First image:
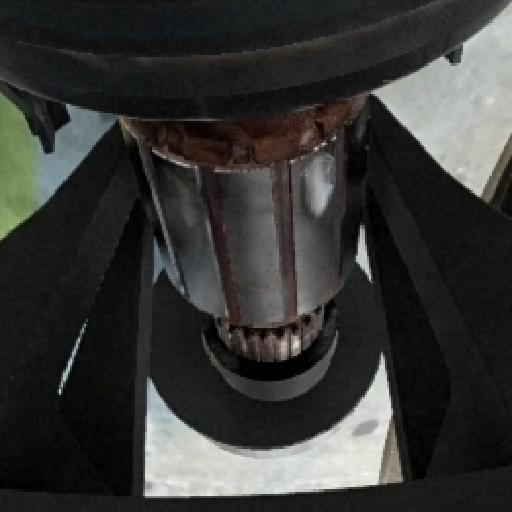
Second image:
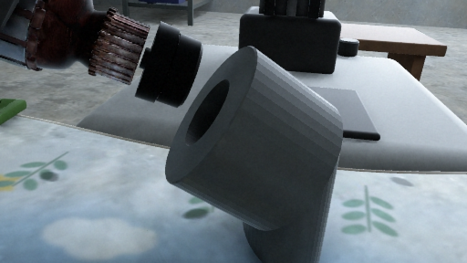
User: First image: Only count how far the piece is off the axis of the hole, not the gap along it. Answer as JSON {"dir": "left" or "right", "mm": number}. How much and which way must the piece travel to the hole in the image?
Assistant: {"dir": "left", "mm": 3.3}

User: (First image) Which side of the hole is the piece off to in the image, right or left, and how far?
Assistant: Right, 3.3 mm

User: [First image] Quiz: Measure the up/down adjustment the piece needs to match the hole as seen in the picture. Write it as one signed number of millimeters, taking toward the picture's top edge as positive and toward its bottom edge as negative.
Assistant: +7.8 mm

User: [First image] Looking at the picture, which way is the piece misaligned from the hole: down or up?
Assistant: Down

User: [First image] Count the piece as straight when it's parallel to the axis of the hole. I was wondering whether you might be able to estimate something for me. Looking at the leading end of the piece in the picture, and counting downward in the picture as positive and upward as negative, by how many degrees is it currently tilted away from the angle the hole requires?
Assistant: +12.4°

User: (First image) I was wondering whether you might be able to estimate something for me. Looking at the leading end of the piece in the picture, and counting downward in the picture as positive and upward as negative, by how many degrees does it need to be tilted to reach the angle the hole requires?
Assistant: -12.4°
